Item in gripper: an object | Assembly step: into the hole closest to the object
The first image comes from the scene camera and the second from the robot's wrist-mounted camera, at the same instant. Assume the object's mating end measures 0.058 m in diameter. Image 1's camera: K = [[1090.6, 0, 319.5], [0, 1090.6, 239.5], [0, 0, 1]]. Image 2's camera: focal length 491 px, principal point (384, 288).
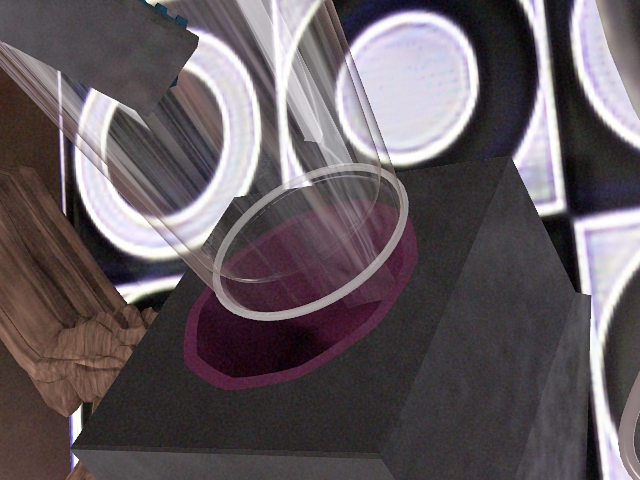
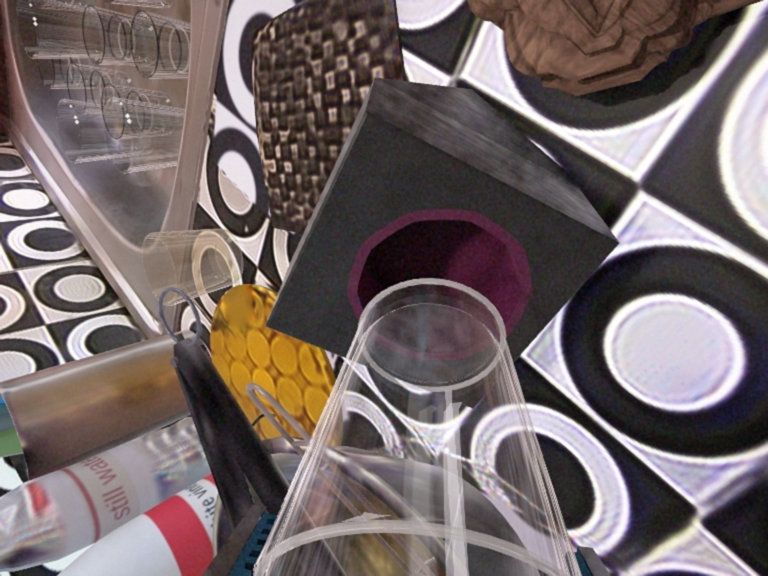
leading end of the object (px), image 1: (309, 240)
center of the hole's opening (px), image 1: (296, 288)
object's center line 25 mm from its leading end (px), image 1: (262, 164)
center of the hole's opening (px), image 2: (438, 292)
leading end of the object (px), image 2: (430, 337)
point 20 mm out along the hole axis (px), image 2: (441, 326)
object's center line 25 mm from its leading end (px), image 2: (427, 390)
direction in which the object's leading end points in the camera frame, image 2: [0.11, -0.58, 0.81]
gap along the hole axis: 13 mm
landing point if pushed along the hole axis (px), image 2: (429, 315)
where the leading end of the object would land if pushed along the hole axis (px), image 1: (334, 279)
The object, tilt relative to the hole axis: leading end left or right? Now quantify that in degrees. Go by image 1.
0°
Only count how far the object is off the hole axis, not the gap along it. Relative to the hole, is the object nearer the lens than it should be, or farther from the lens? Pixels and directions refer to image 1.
Nearer
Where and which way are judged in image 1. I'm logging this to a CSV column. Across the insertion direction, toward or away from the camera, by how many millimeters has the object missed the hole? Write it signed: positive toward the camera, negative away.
6
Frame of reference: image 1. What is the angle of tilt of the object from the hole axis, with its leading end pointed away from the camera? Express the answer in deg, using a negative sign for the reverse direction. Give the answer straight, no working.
4
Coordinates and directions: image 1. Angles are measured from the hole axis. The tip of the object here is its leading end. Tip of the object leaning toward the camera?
No
